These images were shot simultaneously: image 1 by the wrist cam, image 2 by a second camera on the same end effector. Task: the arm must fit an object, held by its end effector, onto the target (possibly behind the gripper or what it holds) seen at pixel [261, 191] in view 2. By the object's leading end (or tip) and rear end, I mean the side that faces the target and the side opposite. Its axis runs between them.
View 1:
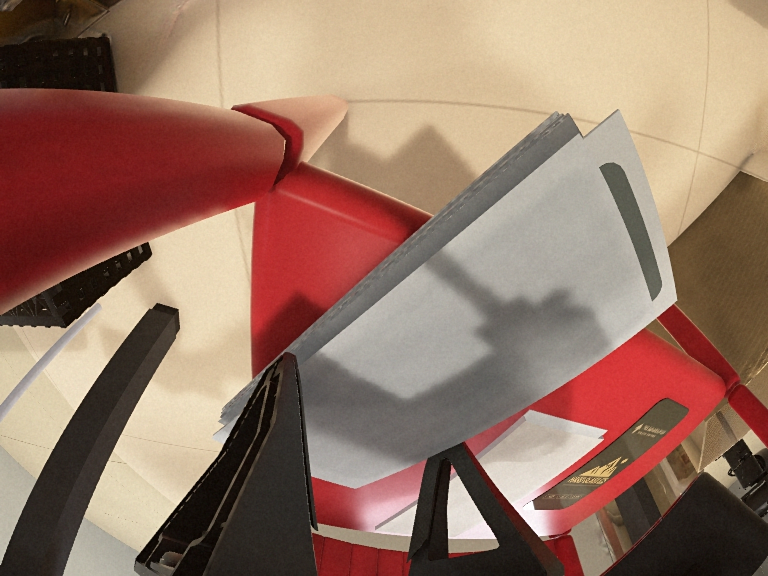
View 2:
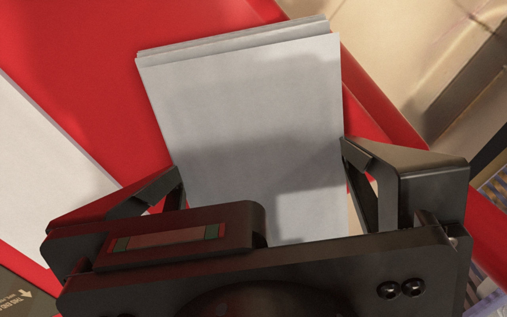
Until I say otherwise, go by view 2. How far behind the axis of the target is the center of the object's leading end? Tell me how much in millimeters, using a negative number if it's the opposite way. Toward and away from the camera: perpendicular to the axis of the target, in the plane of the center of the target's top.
6
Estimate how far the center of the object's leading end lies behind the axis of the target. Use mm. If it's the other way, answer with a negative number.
6
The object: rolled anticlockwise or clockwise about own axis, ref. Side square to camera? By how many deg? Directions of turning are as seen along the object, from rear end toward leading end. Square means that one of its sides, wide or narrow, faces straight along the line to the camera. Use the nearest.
5° anticlockwise
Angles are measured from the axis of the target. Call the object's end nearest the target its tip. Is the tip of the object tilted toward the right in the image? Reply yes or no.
yes
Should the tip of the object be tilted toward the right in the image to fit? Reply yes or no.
no
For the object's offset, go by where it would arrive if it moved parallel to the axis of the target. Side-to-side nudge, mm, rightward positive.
-2 mm
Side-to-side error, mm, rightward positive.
2 mm
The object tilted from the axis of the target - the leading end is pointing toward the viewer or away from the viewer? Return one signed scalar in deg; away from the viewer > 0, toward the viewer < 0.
3
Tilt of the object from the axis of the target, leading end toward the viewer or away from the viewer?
away
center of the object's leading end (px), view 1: (439, 387)
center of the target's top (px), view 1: (426, 379)
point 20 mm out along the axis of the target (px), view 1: (433, 423)
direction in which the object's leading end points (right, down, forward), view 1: [-0.07, -0.61, 0.79]
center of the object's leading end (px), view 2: (268, 209)
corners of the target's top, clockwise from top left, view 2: (133, 60), (331, 20), (338, 269), (220, 293)
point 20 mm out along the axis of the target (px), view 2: (267, 216)
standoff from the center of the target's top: 9 mm
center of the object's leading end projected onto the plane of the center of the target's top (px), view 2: (266, 198)
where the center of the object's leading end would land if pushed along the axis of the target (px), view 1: (435, 369)
